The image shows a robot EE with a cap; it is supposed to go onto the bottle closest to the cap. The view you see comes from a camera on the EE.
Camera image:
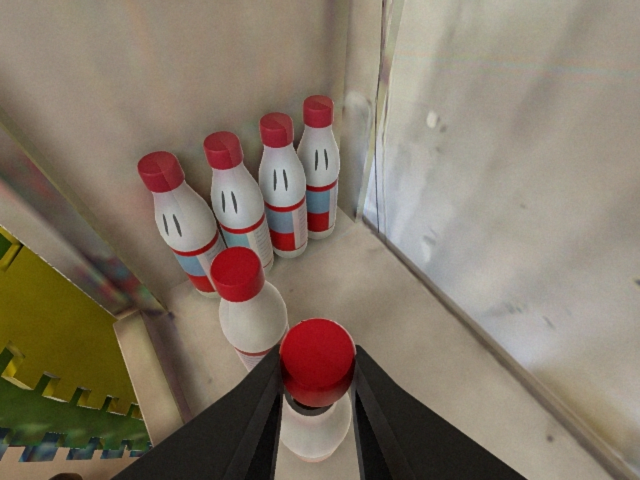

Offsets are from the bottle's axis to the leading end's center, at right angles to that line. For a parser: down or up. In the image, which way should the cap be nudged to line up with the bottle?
down
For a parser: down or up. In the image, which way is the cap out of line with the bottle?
up
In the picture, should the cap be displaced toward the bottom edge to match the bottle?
Yes
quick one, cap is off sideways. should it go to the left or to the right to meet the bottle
to the left
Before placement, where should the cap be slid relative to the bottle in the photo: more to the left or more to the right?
It should be slid more to the left.
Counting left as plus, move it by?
2 mm
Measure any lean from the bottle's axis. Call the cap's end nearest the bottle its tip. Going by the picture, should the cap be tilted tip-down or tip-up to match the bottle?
tip-up
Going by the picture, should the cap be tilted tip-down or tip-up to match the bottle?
tip-up
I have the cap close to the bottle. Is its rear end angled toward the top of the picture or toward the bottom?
Top
